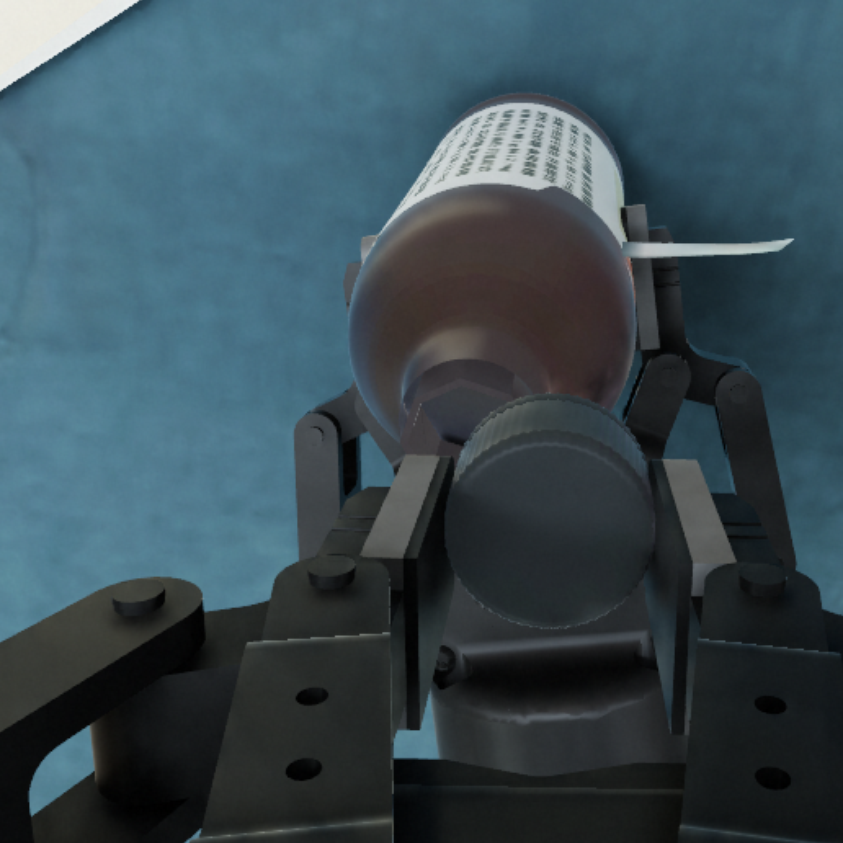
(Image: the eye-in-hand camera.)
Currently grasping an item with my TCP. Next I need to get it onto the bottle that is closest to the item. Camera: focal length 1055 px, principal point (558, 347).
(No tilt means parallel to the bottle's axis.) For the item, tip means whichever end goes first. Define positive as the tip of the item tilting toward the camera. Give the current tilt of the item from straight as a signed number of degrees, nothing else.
-9

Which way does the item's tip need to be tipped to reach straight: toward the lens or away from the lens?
Toward the lens, by 9°.

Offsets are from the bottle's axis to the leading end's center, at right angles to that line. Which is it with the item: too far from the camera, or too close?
Too close to the camera, 9.6 mm.

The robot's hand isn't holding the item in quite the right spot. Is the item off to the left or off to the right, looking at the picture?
It's off to the right.

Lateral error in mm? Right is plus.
15.0 mm

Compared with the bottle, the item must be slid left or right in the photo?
Left
